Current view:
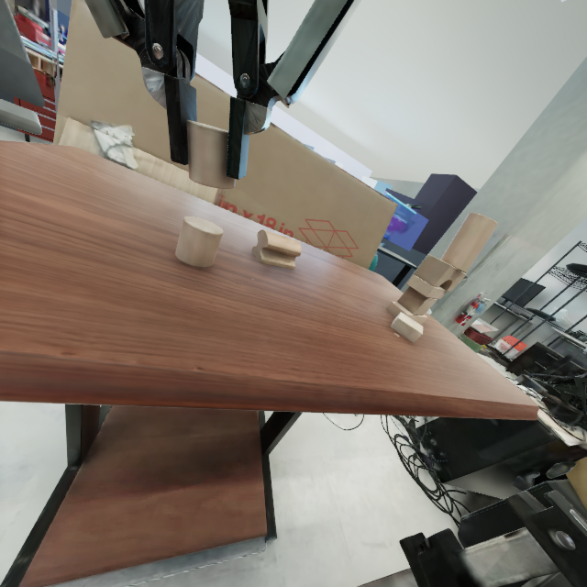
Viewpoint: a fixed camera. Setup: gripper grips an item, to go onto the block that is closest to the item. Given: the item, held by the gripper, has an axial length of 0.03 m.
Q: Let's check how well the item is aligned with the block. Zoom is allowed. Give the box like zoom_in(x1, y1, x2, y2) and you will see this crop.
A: zoom_in(100, 90, 280, 270)
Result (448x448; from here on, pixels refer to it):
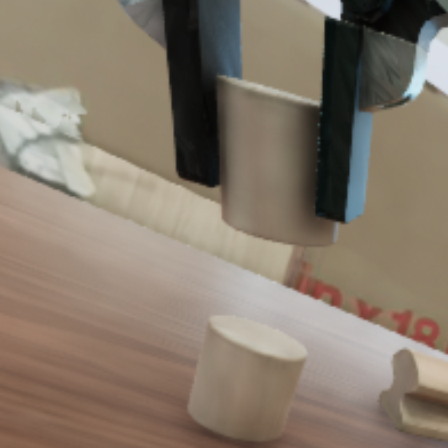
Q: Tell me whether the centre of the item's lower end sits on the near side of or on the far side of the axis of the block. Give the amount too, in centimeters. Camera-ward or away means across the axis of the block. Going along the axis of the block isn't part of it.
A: Hard to tell from this view: probably between 1.00 cm to the near side and 0.10 cm to the far side. I'd look again from closer, or from another side.
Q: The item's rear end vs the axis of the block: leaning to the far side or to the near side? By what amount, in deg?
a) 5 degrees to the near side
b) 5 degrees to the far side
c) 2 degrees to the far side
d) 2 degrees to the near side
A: a
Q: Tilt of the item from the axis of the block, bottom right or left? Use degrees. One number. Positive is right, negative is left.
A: 13
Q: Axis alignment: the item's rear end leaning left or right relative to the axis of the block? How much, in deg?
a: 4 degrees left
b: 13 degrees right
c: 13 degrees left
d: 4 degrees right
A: c
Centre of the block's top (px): (260, 336)
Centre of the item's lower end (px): (281, 230)
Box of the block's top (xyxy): [208, 314, 307, 358]
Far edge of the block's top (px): (263, 323)
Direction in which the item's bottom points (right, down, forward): [-0.24, 0.78, 0.58]
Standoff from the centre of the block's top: 3.14 cm
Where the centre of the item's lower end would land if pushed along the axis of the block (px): (253, 338)
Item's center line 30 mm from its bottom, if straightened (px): (313, 106)
